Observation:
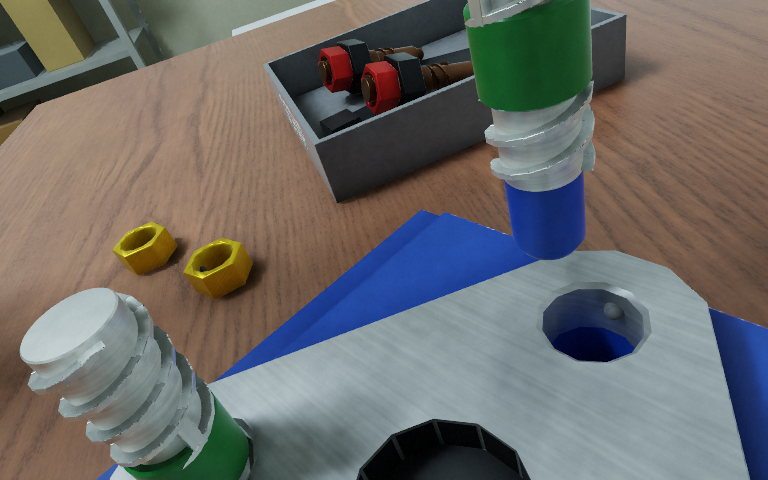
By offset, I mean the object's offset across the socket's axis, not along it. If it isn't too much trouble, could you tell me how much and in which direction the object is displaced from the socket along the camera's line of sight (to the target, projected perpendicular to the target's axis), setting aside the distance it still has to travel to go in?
12 mm away from the camera

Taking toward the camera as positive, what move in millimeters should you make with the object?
12 mm

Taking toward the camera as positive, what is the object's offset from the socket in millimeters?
-12 mm

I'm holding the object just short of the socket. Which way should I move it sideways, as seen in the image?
Right.

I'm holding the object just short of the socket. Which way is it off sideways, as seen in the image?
Left.

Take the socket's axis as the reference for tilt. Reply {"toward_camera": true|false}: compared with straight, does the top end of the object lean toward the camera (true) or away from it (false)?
{"toward_camera": true}

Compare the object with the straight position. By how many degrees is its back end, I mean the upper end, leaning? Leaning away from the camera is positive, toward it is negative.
-1.5°

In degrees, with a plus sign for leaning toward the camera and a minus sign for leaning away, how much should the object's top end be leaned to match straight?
-1.5°
